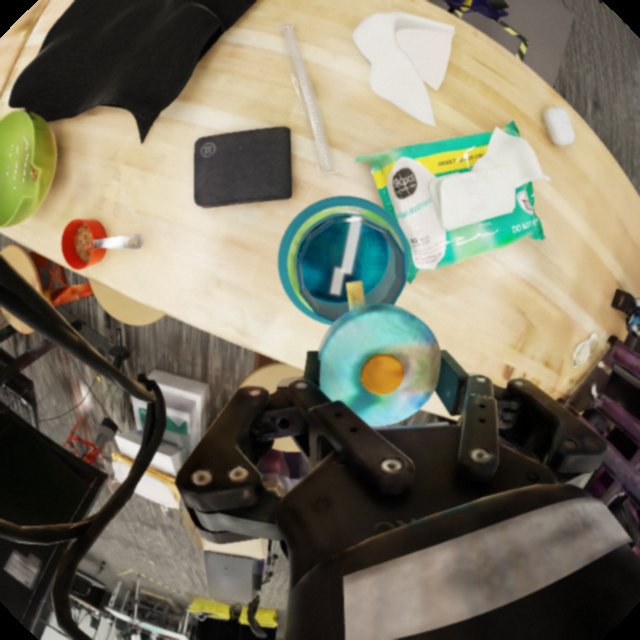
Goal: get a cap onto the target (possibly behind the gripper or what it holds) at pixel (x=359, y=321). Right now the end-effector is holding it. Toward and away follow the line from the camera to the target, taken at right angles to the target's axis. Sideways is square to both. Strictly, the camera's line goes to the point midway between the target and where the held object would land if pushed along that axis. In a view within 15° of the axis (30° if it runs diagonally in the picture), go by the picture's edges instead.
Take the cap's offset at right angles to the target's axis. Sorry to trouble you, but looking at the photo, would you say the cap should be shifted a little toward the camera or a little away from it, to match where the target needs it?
toward
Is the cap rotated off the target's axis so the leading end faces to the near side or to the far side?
far side
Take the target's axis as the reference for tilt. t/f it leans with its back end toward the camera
true
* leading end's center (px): (376, 362)
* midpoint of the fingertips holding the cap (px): (376, 363)
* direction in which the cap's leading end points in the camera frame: [0.01, -0.21, 0.98]
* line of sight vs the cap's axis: 23°
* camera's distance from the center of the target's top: 16.5 cm
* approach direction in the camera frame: [-0.02, -0.34, 0.94]
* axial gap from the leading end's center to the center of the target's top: 6.5 mm
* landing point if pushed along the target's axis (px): (374, 357)
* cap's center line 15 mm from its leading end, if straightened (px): (382, 375)
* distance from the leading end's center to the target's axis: 25.0 mm
